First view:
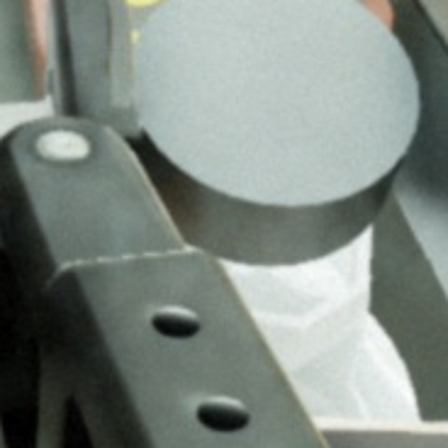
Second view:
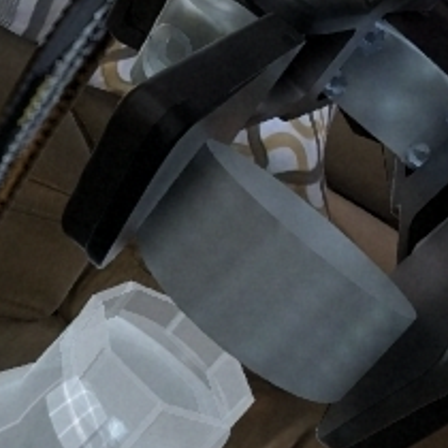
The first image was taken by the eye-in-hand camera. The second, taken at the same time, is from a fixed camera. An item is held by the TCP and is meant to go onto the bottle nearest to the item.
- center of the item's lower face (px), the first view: (254, 147)
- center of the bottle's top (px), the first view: (267, 237)
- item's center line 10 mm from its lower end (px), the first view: (270, 93)
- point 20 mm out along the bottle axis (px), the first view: (295, 120)
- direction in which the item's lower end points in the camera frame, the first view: [-0.01, 0.59, 0.81]
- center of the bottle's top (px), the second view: (175, 350)
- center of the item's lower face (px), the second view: (245, 306)
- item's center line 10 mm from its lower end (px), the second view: (302, 239)
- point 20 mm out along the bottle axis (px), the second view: (276, 231)
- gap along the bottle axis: 11.9 mm
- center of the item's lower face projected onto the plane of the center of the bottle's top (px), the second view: (185, 375)
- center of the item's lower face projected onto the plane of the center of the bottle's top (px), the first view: (240, 214)

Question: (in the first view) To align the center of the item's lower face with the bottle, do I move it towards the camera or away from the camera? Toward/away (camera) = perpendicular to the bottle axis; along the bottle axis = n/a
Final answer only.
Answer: towards

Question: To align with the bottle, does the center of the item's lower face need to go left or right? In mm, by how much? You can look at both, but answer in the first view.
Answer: 3.5 mm right

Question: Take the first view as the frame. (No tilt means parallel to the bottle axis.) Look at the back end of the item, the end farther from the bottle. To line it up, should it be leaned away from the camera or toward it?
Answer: Away

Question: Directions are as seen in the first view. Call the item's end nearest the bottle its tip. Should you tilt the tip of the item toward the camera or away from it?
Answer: toward
